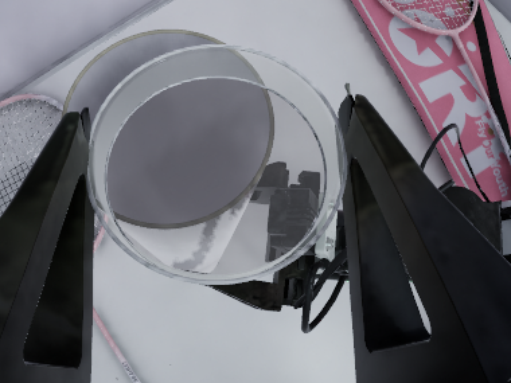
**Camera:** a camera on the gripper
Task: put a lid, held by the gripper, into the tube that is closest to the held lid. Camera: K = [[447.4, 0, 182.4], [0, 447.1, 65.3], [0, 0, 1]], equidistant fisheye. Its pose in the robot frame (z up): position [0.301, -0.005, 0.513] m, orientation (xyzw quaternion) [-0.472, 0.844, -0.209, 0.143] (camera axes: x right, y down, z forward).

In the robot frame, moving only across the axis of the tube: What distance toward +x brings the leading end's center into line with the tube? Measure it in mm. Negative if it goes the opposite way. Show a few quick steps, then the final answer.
Move to the right ≈ -12.9 mm, along [-0.44, -0.90, 0.00]
Move further from the camera ≈ 18.2 mm, along [0.90, -0.44, 0.00]
x: -12.9 × -0.44 + 18.2 × 0.9 = 22.1 mm
Final answer: 22.1

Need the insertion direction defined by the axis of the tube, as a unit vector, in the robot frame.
[0.00, 0.00, -1.00]

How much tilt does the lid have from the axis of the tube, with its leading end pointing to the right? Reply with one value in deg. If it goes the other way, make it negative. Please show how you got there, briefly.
Leading end at [215, 170]
10 mm back along its center line: [215, 155]
If it were straight, that would be at [216, 159]
The difference has a component of 0.3 px to the left
At about 3.97 px/mm, that's 0.3 / 3.97 = 0.1 mm
Its top leans asin(0.1 / 10) = 1° that way, so its leading end points to the right
Final answer: 1

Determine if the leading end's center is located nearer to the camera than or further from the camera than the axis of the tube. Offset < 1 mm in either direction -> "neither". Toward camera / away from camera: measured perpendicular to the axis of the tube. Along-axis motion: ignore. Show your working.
Leading end at [215, 170], tube at [165, 119]
Gap along the axis ≈ 4.7 mm
Pushed straight in, it lands at [215, 174]
Its miss has a component of 59.3 px nearer to the camera
Scale that way ≈ 3.26 px/mm
Offset = 59.3 / 3.26 = 18.2 mm
Final answer: nearer

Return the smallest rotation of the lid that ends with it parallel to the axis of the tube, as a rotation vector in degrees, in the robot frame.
[-2, -6, 0]

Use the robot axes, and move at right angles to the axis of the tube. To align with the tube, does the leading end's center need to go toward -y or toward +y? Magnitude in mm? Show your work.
Move to the right ≈ -12.9 mm, along [-0.44, -0.90, 0.00]
Move further from the camera ≈ 18.2 mm, along [0.90, -0.44, 0.00]
y: -12.9 × -0.9 + 18.2 × -0.44 = 3.6 mm
Final answer: +y, 3.6 mm

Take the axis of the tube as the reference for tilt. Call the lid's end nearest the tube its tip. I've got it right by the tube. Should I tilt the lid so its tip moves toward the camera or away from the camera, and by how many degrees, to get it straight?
Tip away from the camera, 6°

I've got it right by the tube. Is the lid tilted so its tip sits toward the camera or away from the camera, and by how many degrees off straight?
Tip toward the camera, 6°

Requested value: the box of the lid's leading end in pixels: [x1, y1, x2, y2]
[104, 76, 326, 282]

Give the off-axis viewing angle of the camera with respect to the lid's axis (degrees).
22 degrees

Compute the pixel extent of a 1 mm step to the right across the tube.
3.4

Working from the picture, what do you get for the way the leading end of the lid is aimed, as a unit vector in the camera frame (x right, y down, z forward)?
[0.06, 0.58, 0.81]

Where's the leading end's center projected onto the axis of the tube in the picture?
[164, 113]
